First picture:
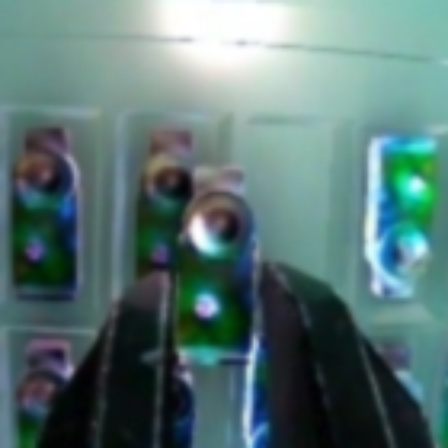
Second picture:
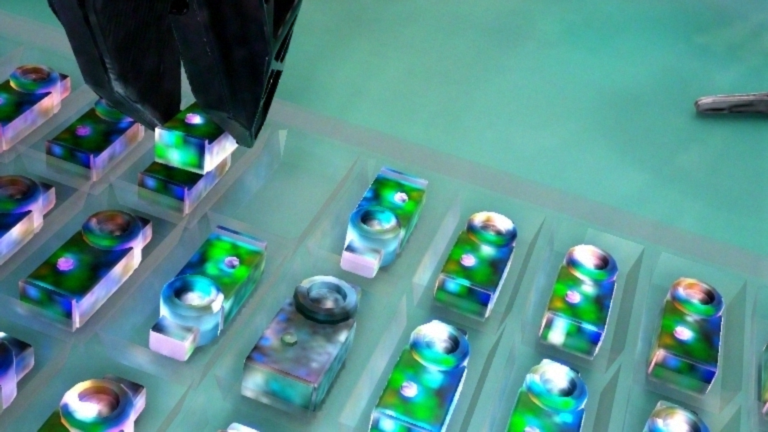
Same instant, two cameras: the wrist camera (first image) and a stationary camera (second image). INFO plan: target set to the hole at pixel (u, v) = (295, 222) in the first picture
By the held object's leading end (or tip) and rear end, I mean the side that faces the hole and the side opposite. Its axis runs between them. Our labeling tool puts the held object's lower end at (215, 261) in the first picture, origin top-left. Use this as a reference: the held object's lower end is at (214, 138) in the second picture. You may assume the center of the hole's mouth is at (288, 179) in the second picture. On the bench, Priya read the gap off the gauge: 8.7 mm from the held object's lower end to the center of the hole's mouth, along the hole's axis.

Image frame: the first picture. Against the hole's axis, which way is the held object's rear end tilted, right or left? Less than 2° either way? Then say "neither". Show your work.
Leading end at (215, 261)
10 mm back along its center line: (218, 268)
If it were straight, that would be at (222, 273)
The difference has a component of 3.8 px left
At about 6.22 px/mm, that's 3.8 / 6.22 = 0.6 mm
Its rear end leans asin(0.6 / 10) = 3° that way, so its leading end points right
=> left
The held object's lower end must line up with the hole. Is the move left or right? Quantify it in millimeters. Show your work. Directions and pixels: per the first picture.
Leading end at (215, 261), hole at (295, 222)
Gap along the axis ≈ 8.7 mm
Pushed straight in, it lands at (209, 253)
Its miss has a component of 86.1 px left
Scale that way ≈ 5.16 px/mm
Offset = 86.1 / 5.16 = 16.7 mm
=> 16.7 mm right
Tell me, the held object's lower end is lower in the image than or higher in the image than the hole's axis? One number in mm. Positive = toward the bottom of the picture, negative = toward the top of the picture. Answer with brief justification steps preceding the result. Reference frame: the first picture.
Leading end at (215, 261), hole at (295, 222)
Gap along the axis ≈ 8.7 mm
Pushed straight in, it lands at (209, 253)
Its miss has a component of 29.6 px toward the bottom of the picture
Scale that way ≈ 5.2 px/mm
Offset = 29.6 / 5.2 = 5.7 mm
=> 5.7
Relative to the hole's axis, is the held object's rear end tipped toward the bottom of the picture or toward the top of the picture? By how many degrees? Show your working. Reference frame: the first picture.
Leading end at (215, 261)
10 mm back along its center line: (218, 268)
If it were straight, that would be at (222, 273)
The difference has a component of 4.7 px toward the top of the picture
At about 6.13 px/mm, that's 4.7 / 6.13 = 0.8 mm
Its rear end leans asin(0.8 / 10) = 5° that way, so its leading end points toward the bottom of the picture
=> 5° up
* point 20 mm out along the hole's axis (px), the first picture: (326, 237)
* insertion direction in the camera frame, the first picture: [-0.06, -0.09, 0.99]
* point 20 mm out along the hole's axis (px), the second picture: (297, 105)
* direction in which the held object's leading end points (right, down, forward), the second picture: [-0.13, 0.85, 0.50]
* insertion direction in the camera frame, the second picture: [-0.16, 0.80, 0.58]
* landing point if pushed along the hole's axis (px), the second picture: (211, 171)
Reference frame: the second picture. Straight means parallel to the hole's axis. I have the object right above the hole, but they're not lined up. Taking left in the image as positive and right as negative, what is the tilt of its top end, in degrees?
2°
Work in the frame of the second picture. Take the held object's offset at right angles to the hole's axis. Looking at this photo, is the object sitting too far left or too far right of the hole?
It's sitting too far left.
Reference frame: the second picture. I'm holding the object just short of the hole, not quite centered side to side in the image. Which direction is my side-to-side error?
Leftward.
